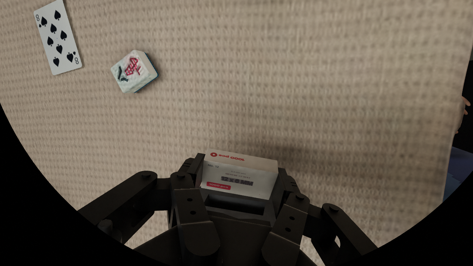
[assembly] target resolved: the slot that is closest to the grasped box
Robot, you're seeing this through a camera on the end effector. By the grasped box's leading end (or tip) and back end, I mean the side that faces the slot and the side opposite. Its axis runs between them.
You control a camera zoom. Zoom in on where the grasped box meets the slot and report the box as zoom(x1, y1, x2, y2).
zoom(200, 136, 330, 266)
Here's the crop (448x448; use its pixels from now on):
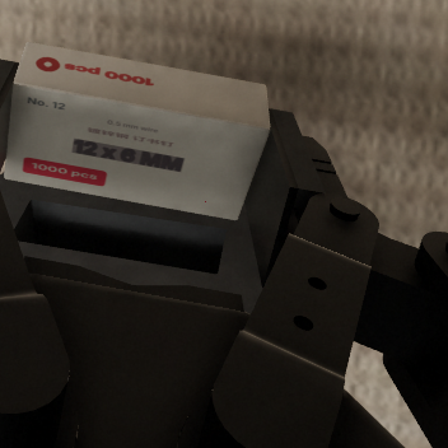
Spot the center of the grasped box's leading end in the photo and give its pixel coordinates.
[123, 176]
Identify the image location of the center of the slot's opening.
[117, 234]
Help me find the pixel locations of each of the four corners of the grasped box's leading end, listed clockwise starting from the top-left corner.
[17, 133], [235, 173], [237, 222], [3, 179]
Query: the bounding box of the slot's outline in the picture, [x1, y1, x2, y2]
[8, 199, 226, 274]
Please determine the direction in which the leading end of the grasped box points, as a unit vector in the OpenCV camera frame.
[-0.15, 0.82, 0.55]
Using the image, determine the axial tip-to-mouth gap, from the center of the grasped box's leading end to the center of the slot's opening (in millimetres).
27.6 mm
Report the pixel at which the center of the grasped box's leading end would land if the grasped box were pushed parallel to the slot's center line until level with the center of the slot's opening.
[128, 262]
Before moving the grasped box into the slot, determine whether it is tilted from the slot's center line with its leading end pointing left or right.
left
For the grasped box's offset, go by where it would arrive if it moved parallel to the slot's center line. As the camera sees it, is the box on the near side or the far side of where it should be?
the near side
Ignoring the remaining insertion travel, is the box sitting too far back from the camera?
No.
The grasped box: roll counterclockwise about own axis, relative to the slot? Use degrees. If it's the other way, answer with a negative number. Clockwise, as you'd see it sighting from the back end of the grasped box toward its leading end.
10
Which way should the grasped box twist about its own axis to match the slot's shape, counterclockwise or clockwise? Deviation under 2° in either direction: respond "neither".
clockwise
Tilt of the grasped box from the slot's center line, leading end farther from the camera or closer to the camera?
farther
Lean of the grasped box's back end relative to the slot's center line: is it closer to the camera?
yes
